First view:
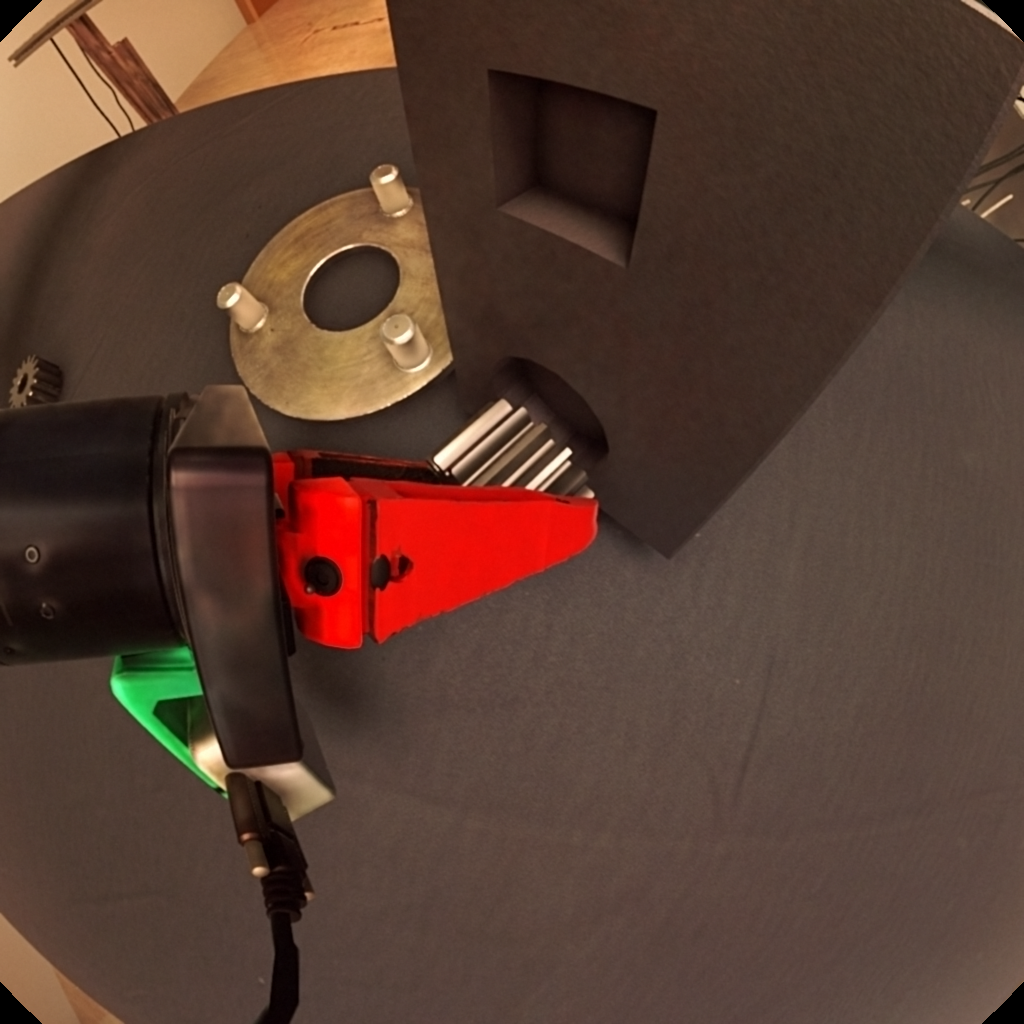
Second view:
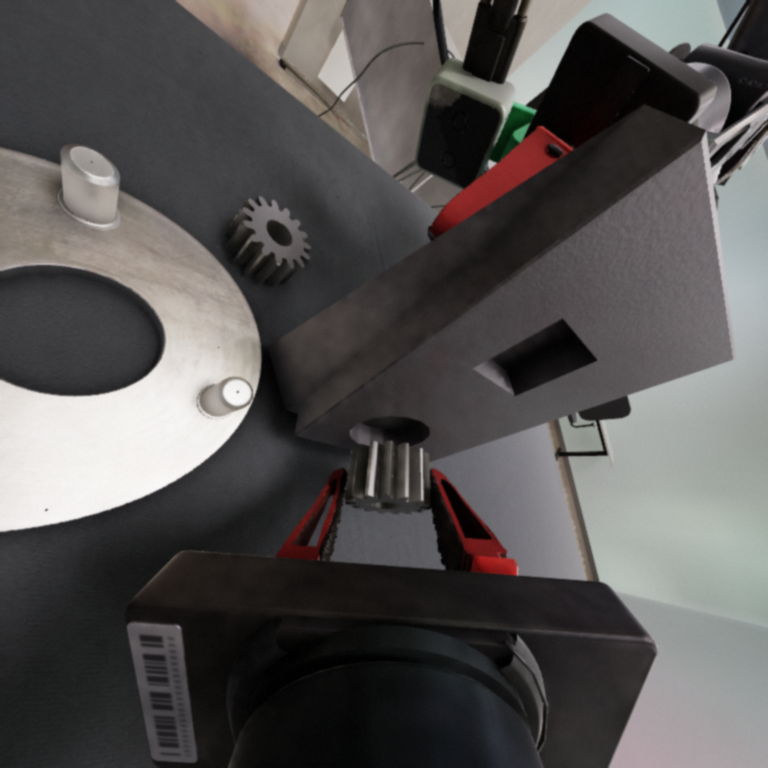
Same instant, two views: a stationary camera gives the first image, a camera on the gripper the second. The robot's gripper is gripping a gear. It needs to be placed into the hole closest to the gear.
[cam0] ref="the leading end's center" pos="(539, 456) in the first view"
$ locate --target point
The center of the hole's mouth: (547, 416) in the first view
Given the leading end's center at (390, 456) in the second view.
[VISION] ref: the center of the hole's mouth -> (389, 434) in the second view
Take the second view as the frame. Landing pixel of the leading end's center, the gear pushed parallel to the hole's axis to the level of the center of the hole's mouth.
(389, 439)

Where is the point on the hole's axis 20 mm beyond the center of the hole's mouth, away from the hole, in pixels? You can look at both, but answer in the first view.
(502, 463)

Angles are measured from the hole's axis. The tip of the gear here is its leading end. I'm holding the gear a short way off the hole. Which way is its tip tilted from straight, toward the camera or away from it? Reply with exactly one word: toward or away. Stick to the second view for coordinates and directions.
away

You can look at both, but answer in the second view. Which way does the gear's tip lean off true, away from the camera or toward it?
Away

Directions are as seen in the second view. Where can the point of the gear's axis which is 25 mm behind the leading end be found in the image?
(387, 505)

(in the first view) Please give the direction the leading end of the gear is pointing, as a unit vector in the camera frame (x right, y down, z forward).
[0.70, -0.68, 0.21]

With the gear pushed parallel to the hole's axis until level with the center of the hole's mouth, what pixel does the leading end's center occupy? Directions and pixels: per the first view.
(559, 435)

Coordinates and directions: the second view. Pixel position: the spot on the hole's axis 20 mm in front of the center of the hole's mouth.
(391, 472)

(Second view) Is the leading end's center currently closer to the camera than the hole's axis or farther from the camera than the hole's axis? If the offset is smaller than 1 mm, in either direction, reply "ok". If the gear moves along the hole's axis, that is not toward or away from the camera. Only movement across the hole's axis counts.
Farther

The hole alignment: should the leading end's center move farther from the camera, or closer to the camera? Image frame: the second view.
Closer

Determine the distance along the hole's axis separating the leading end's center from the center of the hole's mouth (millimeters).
9.3 mm

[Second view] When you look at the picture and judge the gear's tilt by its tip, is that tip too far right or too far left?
The tip is too far right.

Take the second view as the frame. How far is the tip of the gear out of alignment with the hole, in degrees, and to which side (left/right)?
4.6 degrees, right
